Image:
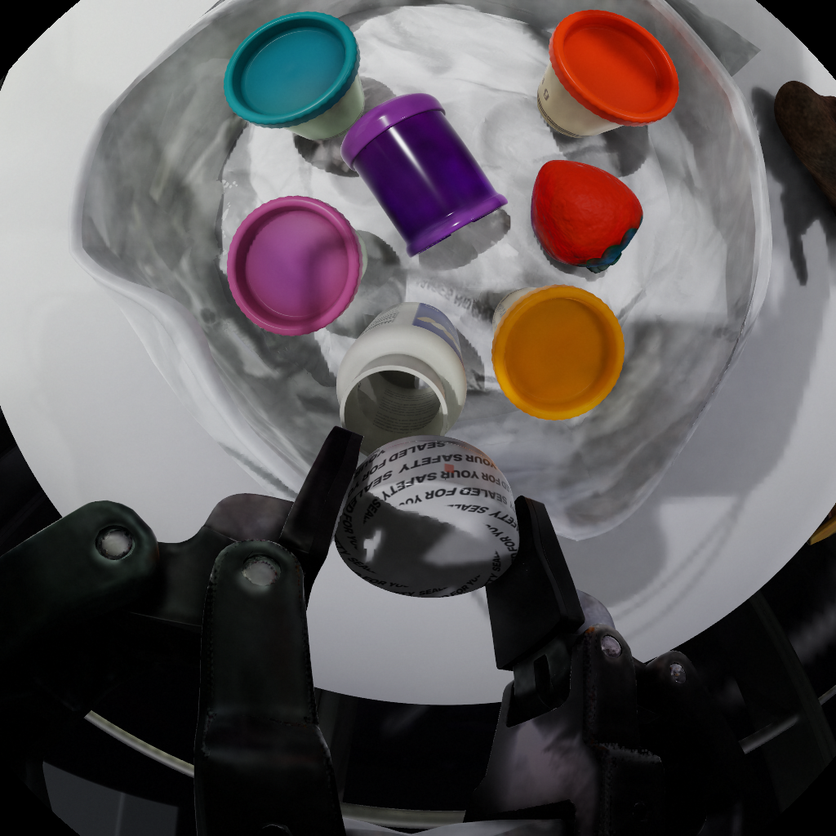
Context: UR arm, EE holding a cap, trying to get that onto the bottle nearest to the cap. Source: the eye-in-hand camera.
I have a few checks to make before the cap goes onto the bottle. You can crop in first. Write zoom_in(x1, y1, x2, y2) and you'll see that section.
zoom_in(280, 240, 630, 590)
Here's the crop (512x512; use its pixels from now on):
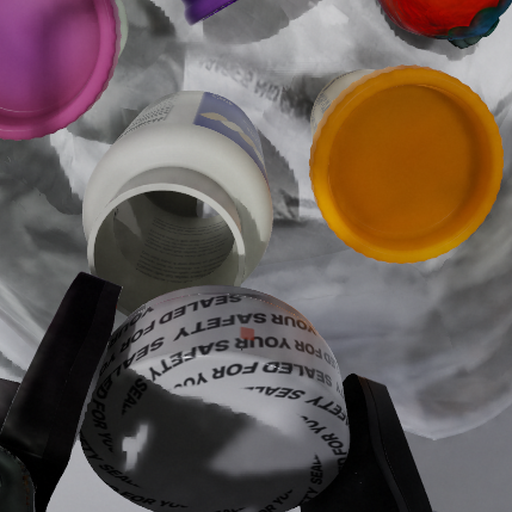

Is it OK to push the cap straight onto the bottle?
No. Tilt the cap's back end 5.1° closer to the camera, pivoting on its leading end. Move the cap 12.5 mm left and 6.2 mm closer to the camera. Then guide it straight on.
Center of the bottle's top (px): (165, 261)
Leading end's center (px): (218, 374)
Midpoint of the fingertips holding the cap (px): (219, 369)
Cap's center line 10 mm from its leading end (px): (215, 418)
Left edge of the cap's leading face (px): (108, 359)
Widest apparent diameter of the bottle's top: 161 px
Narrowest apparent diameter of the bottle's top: 143 px
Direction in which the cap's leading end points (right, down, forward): [0.06, -0.52, 0.85]
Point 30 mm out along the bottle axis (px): (143, 347)
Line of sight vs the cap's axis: 43.7°
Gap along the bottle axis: 26.4 mm
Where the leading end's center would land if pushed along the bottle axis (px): (221, 295)
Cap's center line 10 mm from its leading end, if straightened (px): (216, 414)
